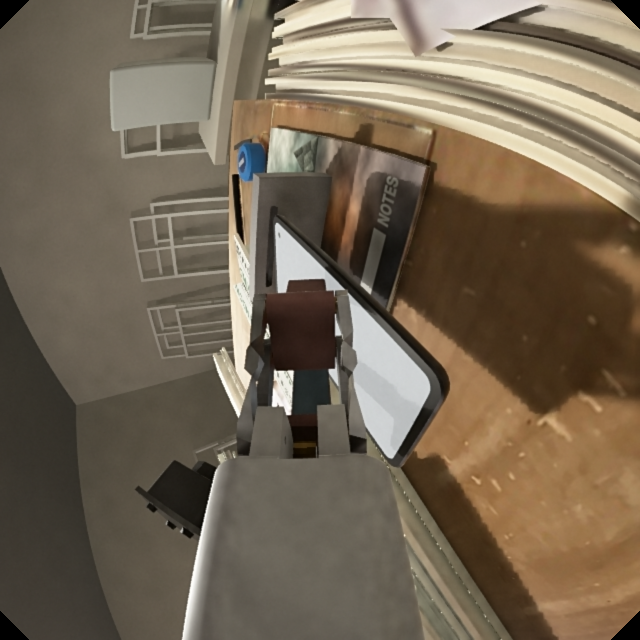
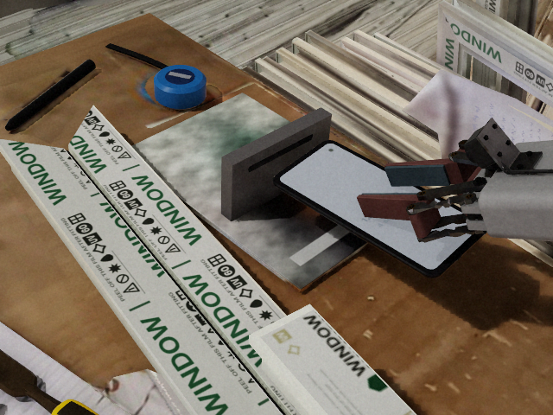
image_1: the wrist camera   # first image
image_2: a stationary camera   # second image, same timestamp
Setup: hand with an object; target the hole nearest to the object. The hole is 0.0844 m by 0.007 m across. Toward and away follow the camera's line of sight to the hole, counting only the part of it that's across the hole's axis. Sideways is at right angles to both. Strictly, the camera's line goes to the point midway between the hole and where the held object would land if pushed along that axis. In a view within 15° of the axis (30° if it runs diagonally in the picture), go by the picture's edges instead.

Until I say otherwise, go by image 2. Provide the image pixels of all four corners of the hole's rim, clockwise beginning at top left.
(248,167), (313,133), (312,139), (248,173)
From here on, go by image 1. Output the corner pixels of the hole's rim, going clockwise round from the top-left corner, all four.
(270,206), (278,205), (271,286), (265,287)
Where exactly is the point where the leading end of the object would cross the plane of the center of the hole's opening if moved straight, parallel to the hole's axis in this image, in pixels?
(268,246)
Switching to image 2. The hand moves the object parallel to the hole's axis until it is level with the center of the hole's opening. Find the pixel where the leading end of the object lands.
(283,149)
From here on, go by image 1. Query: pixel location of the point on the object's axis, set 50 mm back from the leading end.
(301,286)
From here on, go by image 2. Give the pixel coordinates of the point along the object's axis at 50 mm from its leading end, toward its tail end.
(339,182)
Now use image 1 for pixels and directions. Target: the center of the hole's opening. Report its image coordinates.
(270,249)
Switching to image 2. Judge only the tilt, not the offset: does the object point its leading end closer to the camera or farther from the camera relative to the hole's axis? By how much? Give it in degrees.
0 deg
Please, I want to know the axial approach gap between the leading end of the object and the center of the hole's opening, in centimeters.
2.07 cm
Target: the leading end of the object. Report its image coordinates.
(299,159)
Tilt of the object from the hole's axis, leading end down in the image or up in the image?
Down
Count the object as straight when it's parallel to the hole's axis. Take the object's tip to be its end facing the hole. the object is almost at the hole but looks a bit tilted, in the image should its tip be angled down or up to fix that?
its tip should be angled up.
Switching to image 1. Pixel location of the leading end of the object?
(277,257)
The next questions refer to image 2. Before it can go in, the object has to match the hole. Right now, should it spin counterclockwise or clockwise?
clockwise
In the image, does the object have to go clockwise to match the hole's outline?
Yes.
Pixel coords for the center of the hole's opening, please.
(281,152)
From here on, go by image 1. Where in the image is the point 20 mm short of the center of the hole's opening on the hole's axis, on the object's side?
(279,259)
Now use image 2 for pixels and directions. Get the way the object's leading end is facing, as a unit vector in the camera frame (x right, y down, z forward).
[-0.72, -0.45, 0.53]
